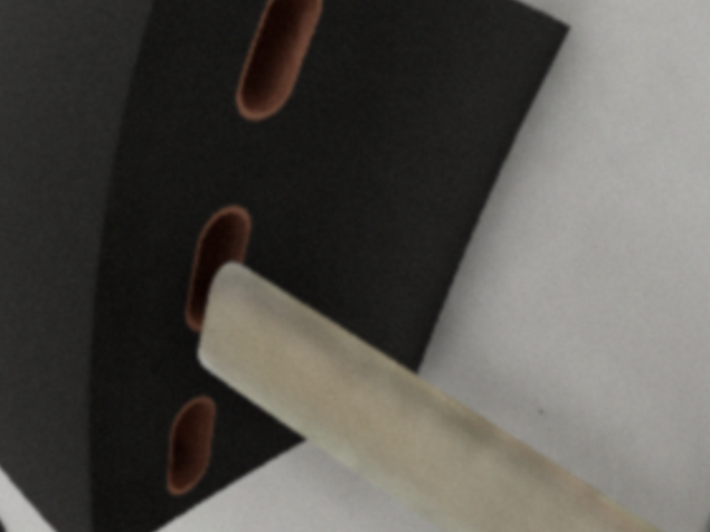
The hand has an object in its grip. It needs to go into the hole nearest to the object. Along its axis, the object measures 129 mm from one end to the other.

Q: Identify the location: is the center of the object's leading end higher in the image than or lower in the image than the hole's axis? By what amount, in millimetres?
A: 4.1 mm lower
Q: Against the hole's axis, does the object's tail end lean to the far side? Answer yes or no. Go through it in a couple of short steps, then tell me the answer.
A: If it were straight, the object would be seen about 51° from end-on
It's seen about 55° from end-on
Its tail end leans 55 - 51 = 4° to the far side, so its leading end points to the near side
Answer: Yes
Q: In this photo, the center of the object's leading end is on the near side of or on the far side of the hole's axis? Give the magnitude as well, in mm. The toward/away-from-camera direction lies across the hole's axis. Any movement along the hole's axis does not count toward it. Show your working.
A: Leading end at (214, 312), hole at (217, 270)
Gap along the axis ≈ 8.2 mm
Pushed straight in, it lands at (172, 281)
Its miss has a component of 30.9 px to the near side
Scale that way ≈ 5.21 px/mm
Offset = 30.9 / 5.21 = 5.9 mm
Answer: 5.9 mm to the near side
